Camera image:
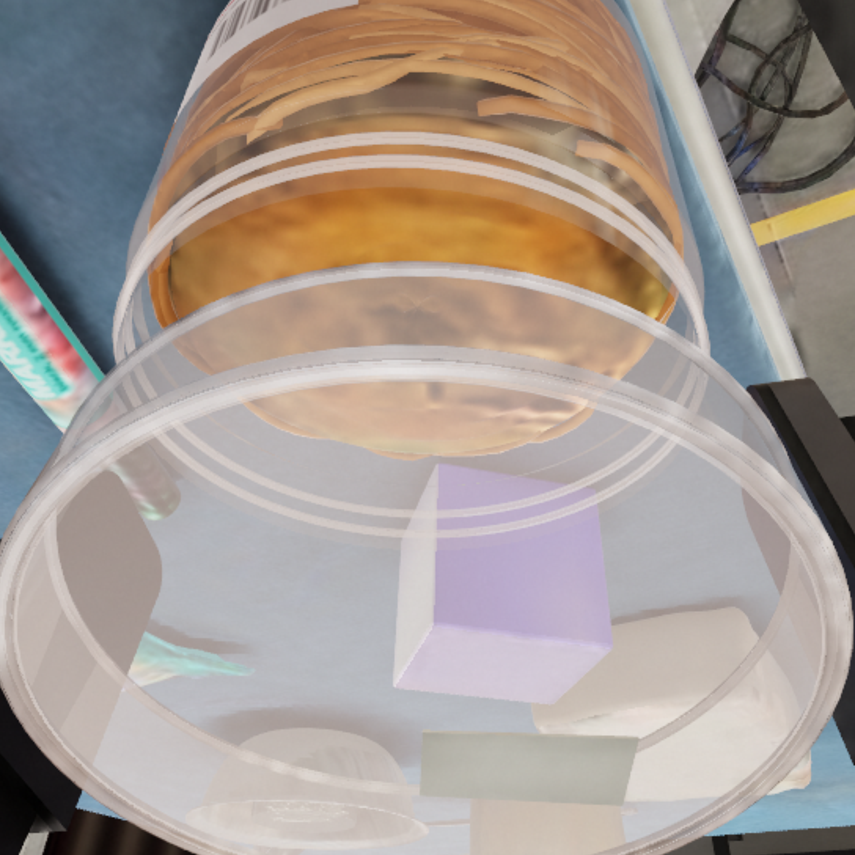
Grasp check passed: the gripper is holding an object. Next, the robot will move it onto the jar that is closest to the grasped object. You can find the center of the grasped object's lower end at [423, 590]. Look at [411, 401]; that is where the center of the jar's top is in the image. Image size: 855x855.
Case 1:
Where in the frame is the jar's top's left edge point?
[118, 387]
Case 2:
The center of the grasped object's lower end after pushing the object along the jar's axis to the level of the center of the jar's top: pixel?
[431, 388]
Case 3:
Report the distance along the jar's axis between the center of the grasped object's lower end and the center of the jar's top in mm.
29 mm
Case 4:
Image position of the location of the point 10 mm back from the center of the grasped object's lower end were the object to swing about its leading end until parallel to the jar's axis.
[419, 680]
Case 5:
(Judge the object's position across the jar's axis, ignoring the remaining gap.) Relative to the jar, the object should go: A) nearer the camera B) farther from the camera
B
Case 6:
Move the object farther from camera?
Yes
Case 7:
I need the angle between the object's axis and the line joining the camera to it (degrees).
49
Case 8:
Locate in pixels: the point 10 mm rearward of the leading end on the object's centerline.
[420, 666]
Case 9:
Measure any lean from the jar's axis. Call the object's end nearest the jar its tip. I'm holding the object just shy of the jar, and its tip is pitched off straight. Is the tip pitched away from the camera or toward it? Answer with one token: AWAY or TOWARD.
AWAY
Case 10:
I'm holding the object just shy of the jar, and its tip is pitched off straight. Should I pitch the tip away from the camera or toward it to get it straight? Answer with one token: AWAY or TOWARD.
TOWARD
